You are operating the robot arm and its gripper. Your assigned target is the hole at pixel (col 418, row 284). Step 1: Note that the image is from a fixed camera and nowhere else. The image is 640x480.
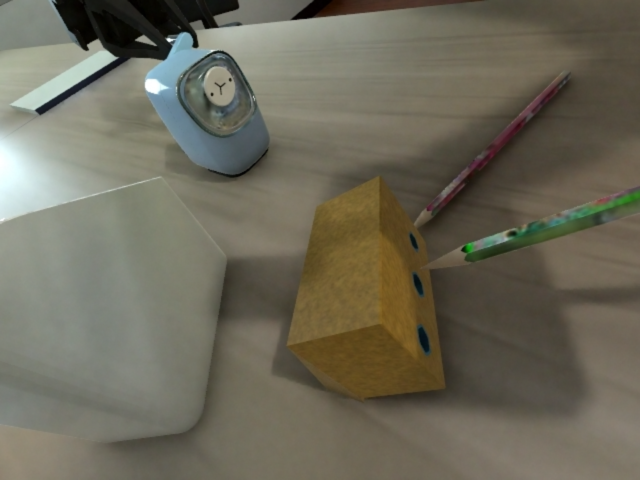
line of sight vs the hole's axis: 74°
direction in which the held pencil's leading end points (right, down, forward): [-0.70, 0.34, 0.63]
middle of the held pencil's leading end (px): (421, 269)
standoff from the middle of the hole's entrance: 5.3 mm

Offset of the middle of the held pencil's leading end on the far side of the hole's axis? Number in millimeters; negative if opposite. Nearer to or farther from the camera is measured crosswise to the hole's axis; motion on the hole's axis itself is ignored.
-7.5

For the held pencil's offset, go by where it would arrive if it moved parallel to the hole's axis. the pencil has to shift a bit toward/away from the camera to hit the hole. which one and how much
away, 7.5 mm
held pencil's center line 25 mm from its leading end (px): (485, 248)

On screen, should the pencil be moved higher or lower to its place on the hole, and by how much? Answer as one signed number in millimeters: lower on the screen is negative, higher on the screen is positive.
-5.5 mm

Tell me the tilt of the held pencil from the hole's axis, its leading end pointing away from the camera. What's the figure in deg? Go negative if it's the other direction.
+10
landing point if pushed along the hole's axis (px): (408, 273)
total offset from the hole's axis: 9.3 mm
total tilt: 10°
